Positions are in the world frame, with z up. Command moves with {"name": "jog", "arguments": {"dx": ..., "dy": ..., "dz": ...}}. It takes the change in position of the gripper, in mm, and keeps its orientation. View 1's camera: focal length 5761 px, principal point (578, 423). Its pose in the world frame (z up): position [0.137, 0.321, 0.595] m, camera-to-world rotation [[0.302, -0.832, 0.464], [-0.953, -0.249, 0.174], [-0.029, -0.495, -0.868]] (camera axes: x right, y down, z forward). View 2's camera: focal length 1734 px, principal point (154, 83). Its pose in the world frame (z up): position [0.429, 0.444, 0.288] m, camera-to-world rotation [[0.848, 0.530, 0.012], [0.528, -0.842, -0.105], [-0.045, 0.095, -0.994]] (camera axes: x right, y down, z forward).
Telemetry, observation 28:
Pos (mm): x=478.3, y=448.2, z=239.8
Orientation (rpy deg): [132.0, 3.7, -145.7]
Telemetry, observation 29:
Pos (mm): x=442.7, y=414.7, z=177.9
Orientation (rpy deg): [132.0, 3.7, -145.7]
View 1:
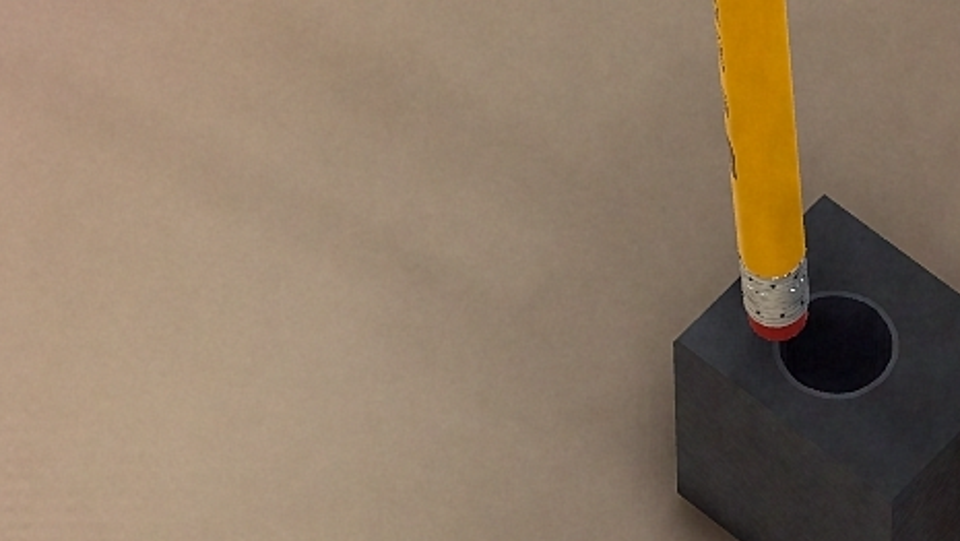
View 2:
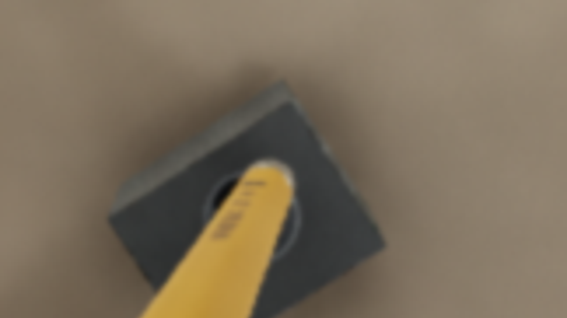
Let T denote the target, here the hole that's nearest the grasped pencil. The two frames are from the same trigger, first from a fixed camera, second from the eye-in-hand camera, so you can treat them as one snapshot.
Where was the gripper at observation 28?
x=478.3, y=448.2, z=239.8

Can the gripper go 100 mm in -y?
{"name": "jog", "arguments": {"dx": 0.0, "dy": -100.0, "dz": 0.0}}

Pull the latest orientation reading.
[132.0, 3.7, -145.7]
